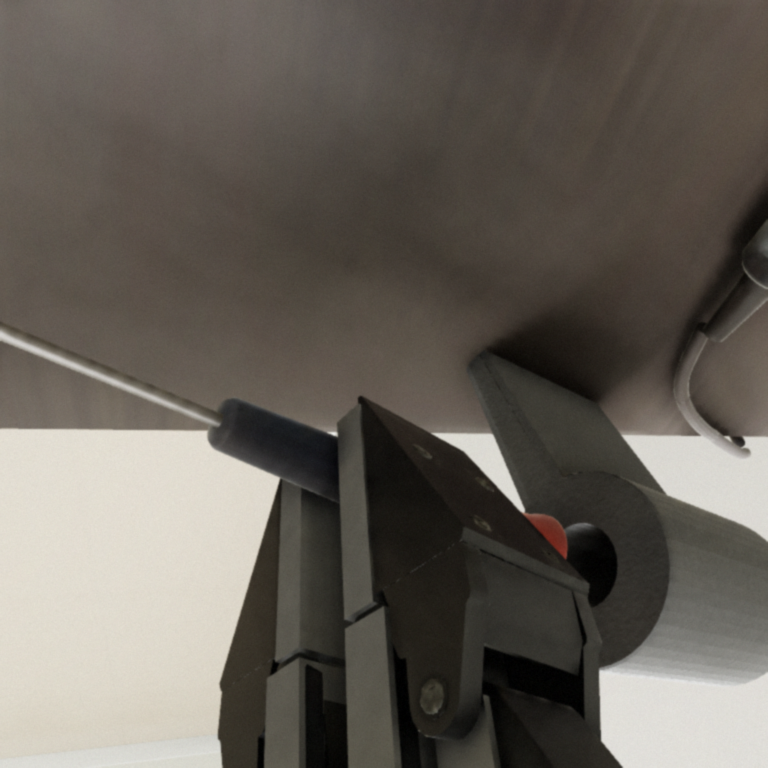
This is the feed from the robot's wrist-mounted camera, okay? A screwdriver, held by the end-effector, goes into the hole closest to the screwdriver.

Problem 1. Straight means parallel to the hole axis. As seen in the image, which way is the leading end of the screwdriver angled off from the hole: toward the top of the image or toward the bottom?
bottom

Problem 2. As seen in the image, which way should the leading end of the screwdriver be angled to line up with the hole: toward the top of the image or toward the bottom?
top

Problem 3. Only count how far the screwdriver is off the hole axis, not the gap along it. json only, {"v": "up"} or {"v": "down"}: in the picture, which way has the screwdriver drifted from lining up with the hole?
{"v": "up"}

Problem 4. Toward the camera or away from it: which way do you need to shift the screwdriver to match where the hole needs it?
Toward
